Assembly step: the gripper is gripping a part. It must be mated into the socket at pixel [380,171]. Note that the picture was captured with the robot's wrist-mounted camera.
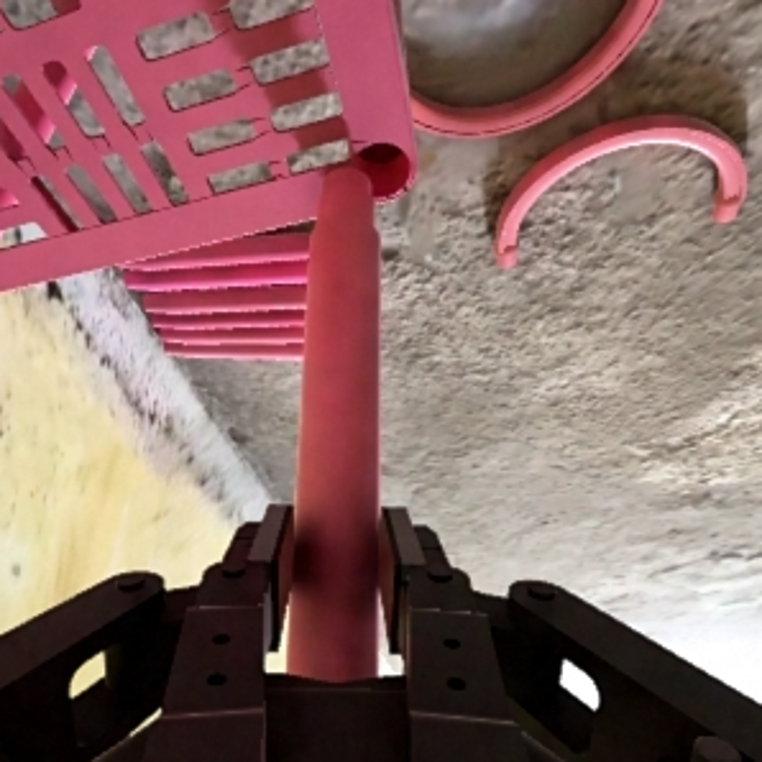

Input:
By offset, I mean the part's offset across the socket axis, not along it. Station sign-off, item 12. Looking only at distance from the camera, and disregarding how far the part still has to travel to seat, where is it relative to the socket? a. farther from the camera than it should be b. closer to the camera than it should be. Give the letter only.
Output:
a
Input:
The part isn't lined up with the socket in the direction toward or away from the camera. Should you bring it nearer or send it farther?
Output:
Nearer
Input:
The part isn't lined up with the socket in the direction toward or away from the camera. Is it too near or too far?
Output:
Too far
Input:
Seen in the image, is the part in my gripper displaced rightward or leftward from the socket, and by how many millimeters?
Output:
Leftward, 12.3 mm
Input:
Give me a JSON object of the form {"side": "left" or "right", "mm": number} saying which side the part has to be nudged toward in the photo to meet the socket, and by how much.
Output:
{"side": "right", "mm": 12.3}
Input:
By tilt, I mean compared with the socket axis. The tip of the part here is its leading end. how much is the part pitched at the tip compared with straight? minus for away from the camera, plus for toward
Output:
+11.4°
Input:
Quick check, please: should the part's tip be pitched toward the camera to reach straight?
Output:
No
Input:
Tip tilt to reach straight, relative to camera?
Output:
11.4° away from the camera.
